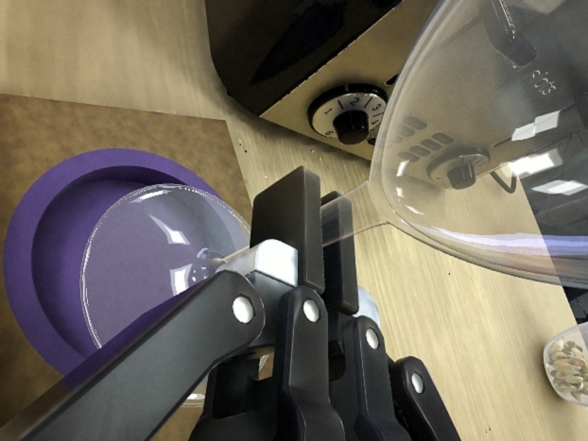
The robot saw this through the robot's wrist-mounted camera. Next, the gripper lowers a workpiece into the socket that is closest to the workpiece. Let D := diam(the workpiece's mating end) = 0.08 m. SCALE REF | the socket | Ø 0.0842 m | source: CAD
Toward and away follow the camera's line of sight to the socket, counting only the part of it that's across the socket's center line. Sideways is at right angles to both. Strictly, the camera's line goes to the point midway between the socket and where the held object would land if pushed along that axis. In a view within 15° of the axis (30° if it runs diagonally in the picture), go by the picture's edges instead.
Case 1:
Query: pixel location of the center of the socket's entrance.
(152, 263)

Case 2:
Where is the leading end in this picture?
(193, 287)

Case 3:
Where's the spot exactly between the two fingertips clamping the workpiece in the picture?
(304, 198)

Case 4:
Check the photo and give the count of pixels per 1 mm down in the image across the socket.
2.6

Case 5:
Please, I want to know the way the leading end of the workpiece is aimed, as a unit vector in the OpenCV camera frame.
[-0.71, 0.35, 0.61]

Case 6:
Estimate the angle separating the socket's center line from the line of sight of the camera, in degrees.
31

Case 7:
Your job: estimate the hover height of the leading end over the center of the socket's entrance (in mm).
19.9

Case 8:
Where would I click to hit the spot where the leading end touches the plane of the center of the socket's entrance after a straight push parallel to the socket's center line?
(167, 300)

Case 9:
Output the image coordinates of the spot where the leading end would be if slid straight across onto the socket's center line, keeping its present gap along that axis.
(177, 247)

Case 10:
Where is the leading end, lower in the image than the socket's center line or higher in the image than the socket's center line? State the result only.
lower

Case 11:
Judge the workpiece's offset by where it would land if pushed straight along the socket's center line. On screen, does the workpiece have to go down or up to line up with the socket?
Up

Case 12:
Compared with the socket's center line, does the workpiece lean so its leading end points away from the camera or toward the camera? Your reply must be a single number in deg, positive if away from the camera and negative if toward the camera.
-3

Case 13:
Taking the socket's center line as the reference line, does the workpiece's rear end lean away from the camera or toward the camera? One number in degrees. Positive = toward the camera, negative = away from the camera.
-3

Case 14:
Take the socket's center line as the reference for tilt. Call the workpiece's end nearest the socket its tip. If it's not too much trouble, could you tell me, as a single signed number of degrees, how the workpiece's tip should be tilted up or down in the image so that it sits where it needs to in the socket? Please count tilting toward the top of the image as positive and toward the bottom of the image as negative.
-2°

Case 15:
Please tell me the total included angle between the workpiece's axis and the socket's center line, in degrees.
3
